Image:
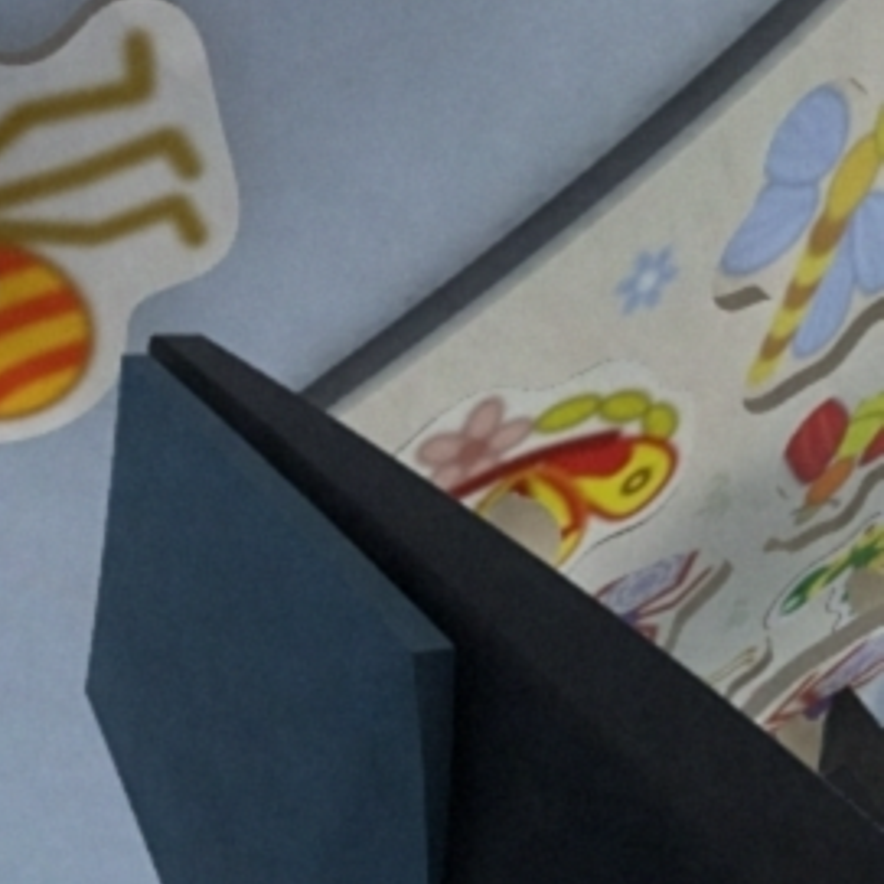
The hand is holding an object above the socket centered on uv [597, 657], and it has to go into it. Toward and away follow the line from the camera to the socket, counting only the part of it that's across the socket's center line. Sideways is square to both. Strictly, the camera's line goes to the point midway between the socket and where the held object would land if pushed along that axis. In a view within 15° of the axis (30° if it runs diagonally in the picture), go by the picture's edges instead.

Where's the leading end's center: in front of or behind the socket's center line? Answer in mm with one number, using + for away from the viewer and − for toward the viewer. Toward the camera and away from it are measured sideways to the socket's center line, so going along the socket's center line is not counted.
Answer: -11.9
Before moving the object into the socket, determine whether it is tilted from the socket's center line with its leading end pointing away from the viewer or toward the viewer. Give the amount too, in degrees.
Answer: 0°
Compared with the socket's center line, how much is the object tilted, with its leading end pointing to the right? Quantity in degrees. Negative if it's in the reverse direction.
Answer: +1
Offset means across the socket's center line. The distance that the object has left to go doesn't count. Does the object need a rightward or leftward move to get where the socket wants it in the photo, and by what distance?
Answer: Leftward, 27.7 mm
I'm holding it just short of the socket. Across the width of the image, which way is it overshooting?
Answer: To the right.
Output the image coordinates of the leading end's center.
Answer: (780, 714)
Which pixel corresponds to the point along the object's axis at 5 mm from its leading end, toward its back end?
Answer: (791, 737)
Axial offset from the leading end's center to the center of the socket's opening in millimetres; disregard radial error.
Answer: 35.3 mm
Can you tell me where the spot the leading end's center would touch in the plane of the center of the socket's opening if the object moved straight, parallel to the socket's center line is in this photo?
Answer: (696, 561)
